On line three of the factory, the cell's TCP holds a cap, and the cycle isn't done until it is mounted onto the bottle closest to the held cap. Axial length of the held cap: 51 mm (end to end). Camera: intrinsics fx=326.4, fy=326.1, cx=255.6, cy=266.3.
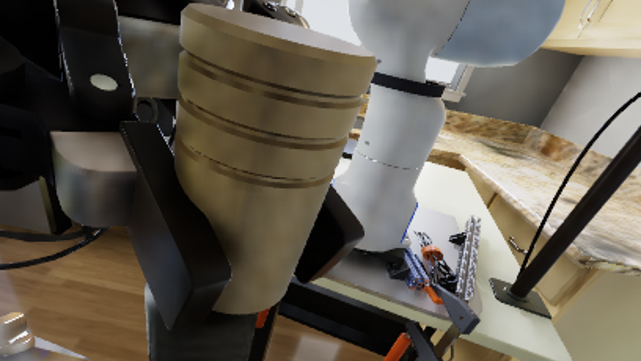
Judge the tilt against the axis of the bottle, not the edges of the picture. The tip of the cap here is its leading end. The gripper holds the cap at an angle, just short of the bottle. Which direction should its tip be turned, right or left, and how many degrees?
Right, 3 degrees

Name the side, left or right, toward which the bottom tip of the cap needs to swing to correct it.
right

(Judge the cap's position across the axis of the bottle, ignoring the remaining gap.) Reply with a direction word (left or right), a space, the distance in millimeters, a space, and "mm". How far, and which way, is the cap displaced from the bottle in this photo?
right 6.0 mm

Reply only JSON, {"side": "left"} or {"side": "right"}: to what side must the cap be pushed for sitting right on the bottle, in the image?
{"side": "left"}

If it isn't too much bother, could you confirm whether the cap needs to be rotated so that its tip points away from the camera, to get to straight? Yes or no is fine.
No

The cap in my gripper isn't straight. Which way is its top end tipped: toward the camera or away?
Toward the camera.

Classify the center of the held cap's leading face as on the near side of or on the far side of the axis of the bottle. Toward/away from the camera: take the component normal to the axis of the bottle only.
Far side

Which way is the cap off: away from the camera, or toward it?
away
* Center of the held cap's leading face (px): [231, 269]
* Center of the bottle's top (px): [205, 289]
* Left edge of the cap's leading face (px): [171, 260]
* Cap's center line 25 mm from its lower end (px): [250, 180]
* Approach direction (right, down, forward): [-0.15, 0.80, 0.58]
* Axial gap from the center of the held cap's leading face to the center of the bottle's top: 4.1 mm
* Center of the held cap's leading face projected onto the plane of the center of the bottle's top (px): [229, 281]
